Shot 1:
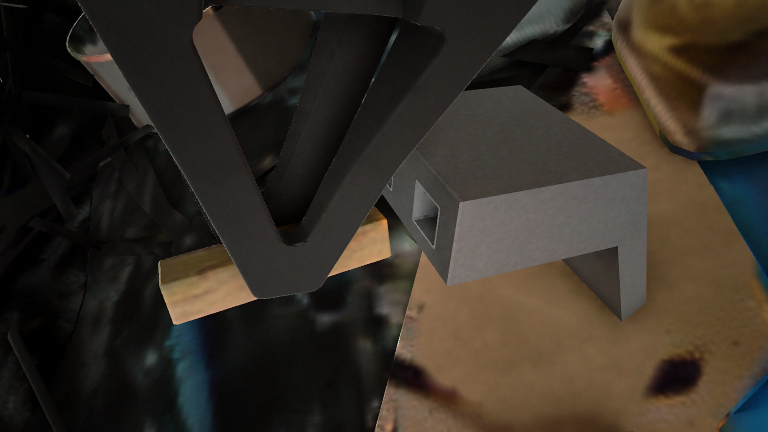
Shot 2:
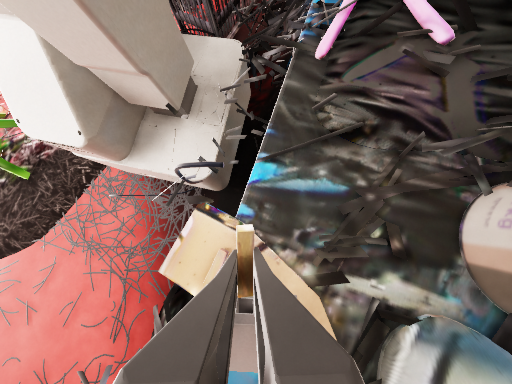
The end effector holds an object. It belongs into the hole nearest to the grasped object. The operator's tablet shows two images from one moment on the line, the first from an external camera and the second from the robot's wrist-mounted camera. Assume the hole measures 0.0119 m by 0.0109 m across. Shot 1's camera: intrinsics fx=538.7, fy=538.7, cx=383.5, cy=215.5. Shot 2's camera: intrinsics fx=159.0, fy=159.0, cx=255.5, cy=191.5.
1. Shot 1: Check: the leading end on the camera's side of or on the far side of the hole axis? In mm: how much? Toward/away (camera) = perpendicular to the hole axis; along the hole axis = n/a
Far side, 0.8 mm

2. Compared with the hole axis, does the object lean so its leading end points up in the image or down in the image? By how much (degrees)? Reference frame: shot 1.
Up, 5.8°

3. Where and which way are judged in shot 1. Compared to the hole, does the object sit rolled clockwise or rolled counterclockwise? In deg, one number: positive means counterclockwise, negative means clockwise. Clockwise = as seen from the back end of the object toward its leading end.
9.9

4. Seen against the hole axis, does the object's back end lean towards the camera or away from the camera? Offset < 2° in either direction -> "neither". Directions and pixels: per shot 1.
Away

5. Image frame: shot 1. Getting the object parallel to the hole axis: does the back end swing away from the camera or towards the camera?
Towards

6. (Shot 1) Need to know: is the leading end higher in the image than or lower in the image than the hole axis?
Lower

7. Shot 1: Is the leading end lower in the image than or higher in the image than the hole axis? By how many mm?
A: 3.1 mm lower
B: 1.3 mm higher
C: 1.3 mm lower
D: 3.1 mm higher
C

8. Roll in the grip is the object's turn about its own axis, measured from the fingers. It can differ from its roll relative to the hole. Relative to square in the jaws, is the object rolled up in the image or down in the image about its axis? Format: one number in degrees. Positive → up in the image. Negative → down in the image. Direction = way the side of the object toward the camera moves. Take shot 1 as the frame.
6.3

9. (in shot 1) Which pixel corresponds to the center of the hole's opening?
(425, 214)

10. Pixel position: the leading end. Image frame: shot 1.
(381, 228)

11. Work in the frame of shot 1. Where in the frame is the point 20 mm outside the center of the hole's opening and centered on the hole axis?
(344, 229)

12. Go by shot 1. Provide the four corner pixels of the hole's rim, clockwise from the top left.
(416, 182), (438, 208), (433, 247), (413, 219)

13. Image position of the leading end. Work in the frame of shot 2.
(245, 291)

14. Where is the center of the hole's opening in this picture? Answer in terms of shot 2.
(245, 305)

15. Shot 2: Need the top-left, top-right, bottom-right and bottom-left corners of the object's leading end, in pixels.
(237, 286), (252, 285), (253, 296), (237, 298)

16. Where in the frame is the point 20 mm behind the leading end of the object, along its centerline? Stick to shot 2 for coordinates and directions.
(245, 266)

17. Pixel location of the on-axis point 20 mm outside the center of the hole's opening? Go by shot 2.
(245, 283)

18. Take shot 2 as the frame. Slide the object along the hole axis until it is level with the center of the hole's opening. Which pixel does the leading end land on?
(245, 303)

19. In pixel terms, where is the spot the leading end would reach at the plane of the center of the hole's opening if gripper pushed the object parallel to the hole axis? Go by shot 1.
(424, 219)
